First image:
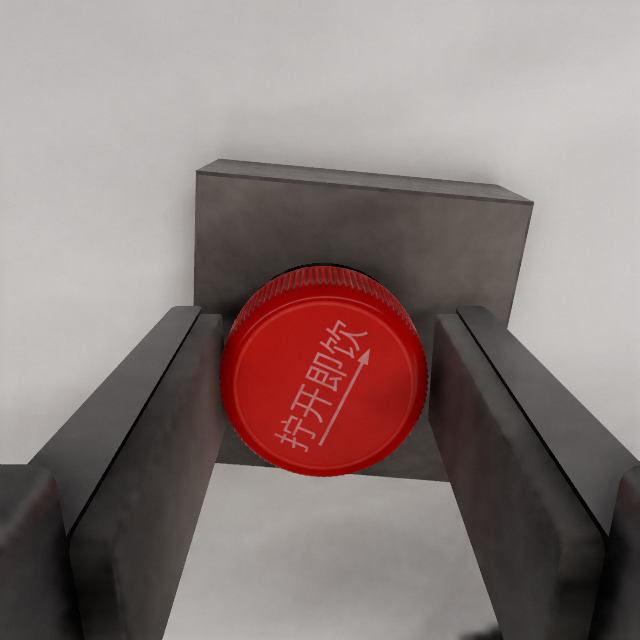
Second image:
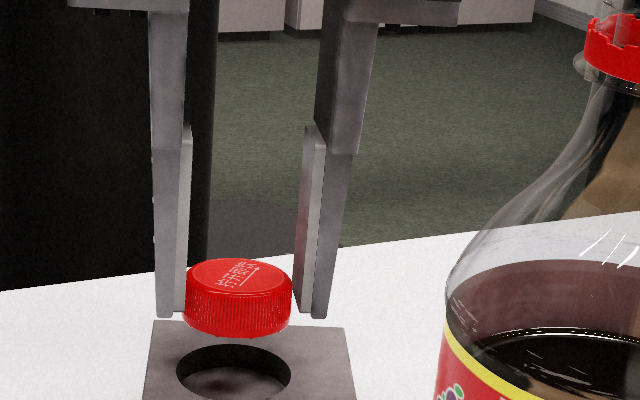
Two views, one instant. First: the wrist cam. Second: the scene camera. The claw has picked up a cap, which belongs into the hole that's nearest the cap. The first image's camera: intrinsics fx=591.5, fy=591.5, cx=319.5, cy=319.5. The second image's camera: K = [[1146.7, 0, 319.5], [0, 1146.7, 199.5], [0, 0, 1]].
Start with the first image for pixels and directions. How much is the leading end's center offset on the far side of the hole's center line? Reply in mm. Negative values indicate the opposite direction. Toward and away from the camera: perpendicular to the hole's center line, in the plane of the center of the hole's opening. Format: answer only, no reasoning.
-4.2
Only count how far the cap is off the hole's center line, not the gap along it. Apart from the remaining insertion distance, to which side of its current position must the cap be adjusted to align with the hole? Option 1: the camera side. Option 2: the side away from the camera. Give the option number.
2
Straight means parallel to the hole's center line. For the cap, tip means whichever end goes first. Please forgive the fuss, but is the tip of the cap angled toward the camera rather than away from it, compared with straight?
No
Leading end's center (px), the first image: (322, 358)
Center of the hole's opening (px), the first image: (322, 346)
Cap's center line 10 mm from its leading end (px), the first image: (323, 381)
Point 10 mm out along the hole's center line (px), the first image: (322, 369)
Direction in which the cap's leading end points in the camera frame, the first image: [-0.01, -0.28, 0.96]
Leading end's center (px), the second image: (235, 317)
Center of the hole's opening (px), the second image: (233, 371)
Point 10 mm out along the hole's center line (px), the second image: (235, 339)
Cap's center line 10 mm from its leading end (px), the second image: (238, 283)
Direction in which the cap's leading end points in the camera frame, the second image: [-0.09, 0.95, 0.30]
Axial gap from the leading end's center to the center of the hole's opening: 14.6 mm
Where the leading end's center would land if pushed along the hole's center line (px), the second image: (232, 364)
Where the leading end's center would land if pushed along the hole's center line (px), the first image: (323, 325)
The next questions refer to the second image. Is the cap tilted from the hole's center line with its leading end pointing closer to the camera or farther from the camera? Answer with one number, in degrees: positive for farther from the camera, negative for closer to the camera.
-4.1
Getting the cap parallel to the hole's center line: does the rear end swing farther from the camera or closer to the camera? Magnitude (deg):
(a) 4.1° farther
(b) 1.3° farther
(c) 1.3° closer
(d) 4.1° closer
d
